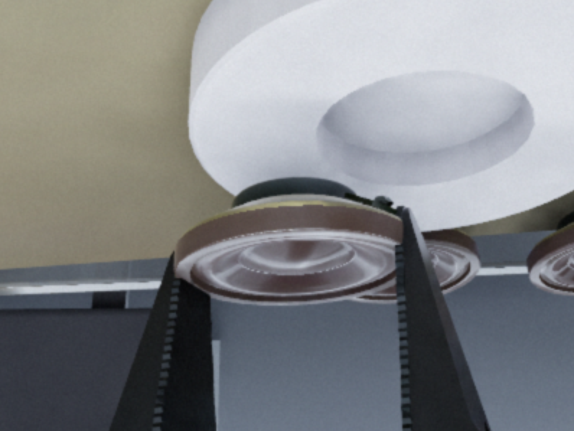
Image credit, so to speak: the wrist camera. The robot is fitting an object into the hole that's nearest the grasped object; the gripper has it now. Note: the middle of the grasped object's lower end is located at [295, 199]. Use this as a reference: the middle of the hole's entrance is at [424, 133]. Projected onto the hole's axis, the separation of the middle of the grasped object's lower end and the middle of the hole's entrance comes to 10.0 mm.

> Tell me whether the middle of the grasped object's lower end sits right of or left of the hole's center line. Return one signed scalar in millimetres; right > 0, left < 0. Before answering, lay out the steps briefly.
Leading end at [295, 199], hole at [424, 133]
Gap along the axis ≈ 10.0 mm
Pushed straight in, it lands at [293, 138]
Its miss has a component of 131.4 px left
Scale that way ≈ 6.72 px/mm
Offset = 131.4 / 6.72 = 19.6 mm
=> -19.6
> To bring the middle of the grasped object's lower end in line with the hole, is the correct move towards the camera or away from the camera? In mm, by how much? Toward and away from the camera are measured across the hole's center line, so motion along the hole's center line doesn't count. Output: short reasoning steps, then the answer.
Leading end at [295, 199], hole at [424, 133]
Gap along the axis ≈ 10.0 mm
Pushed straight in, it lands at [293, 138]
Its miss has a component of 5.5 px towards the camera
Scale that way ≈ 3.47 px/mm
Offset = 5.5 / 3.47 = 1.6 mm
=> away, 1.6 mm
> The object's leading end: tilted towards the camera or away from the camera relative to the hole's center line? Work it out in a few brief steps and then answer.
If it were straight, the object would be seen about 63° from end-on
It's seen about 68° from end-on
Its tail end leans 68 - 63 = 5° away from the camera, so its leading end points towards the camera
=> towards
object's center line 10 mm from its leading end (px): [297, 268]
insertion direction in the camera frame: [-0.06, -0.80, 0.60]
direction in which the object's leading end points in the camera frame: [-0.06, -0.85, 0.52]
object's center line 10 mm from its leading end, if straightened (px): [297, 266]
